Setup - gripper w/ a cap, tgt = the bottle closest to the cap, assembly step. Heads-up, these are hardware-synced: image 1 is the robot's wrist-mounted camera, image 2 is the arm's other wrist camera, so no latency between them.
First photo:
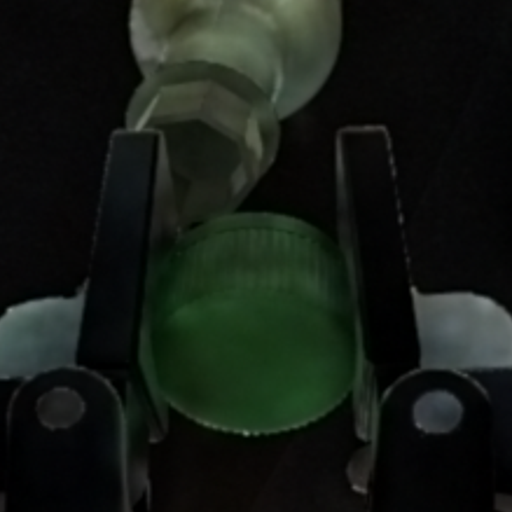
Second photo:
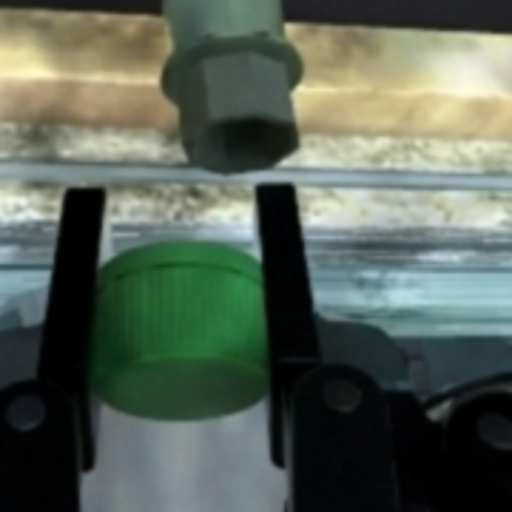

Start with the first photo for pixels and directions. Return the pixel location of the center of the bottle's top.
(189, 169)
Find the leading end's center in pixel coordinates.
(256, 290)
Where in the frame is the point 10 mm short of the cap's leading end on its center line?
(254, 338)
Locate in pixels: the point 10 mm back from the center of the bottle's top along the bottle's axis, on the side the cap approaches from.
(178, 200)
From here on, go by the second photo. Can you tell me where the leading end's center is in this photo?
(181, 281)
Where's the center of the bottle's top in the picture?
(241, 145)
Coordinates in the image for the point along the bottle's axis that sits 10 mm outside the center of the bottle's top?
(249, 199)
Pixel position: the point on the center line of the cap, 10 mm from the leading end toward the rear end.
(182, 349)
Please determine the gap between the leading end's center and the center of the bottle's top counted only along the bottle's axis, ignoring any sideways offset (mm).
25
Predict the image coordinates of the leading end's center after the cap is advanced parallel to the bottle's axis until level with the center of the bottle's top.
(168, 134)
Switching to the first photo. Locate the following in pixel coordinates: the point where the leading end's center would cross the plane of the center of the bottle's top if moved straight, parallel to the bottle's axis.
(270, 199)
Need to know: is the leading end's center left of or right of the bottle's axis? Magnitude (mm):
13 mm right
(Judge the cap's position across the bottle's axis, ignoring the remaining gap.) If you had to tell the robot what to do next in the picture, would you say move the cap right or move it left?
I'd say move it left.
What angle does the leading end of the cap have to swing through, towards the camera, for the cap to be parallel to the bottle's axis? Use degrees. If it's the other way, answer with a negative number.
-1
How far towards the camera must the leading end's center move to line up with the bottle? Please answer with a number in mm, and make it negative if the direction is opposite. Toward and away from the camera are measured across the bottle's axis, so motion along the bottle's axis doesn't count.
2
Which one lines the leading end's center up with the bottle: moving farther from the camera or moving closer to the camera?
Closer
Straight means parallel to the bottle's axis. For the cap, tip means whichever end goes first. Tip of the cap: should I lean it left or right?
Right.
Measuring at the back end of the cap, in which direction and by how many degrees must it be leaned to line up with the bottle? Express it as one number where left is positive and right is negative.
+4°
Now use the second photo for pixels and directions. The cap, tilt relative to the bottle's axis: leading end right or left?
Right
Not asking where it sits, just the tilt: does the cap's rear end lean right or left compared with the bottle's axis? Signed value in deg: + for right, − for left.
-3
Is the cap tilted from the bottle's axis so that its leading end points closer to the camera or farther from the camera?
Farther
